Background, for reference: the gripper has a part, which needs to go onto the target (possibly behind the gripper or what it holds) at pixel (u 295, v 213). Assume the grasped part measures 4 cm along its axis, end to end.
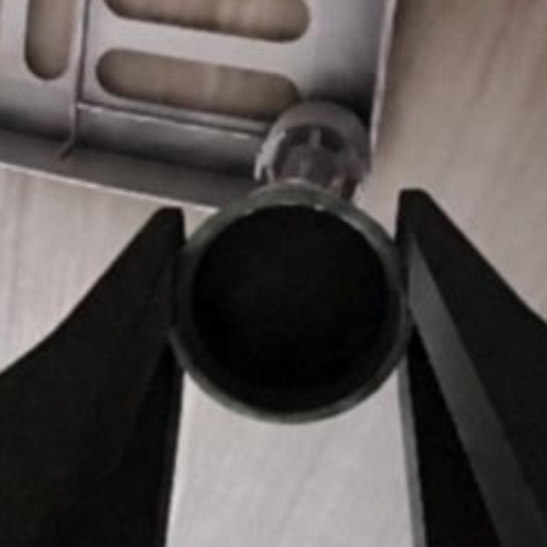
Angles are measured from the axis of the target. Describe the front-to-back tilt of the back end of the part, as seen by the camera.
Leaning toward the camera

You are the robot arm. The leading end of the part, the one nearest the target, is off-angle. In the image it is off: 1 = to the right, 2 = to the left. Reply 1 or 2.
2

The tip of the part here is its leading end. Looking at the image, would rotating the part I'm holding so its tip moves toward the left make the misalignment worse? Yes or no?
Yes

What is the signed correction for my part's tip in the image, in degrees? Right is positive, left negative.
3°

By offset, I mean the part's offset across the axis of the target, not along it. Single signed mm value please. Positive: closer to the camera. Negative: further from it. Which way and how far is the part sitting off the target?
7.9

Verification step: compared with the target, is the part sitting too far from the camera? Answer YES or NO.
NO

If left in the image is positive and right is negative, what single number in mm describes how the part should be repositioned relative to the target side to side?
+1.6 mm

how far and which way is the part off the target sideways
1.6 mm right
